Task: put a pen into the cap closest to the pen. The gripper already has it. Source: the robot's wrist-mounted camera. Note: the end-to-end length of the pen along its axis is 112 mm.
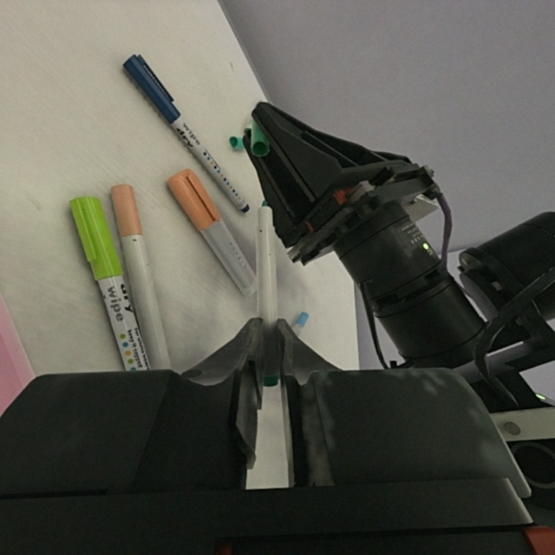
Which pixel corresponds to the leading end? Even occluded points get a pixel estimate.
(264, 200)
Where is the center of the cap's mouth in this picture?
(260, 148)
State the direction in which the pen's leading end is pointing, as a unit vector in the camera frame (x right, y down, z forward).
[-0.04, -0.98, 0.18]
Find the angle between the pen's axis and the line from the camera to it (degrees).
62°
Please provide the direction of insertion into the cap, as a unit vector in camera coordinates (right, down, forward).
[-0.03, -0.90, 0.44]
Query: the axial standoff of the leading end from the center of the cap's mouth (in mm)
35 mm
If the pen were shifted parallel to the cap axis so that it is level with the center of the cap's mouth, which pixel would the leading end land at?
(263, 163)
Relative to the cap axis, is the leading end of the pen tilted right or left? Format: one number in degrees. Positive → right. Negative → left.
-1
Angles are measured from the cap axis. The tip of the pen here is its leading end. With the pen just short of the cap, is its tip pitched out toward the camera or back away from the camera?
Out toward the camera
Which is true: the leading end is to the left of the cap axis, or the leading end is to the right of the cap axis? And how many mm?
right, 2 mm
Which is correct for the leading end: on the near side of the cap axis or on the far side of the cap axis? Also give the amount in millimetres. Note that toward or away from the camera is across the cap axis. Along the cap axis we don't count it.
far side, 11 mm
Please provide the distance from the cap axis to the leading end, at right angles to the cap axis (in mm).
11 mm
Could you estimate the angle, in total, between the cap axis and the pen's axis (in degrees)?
16°
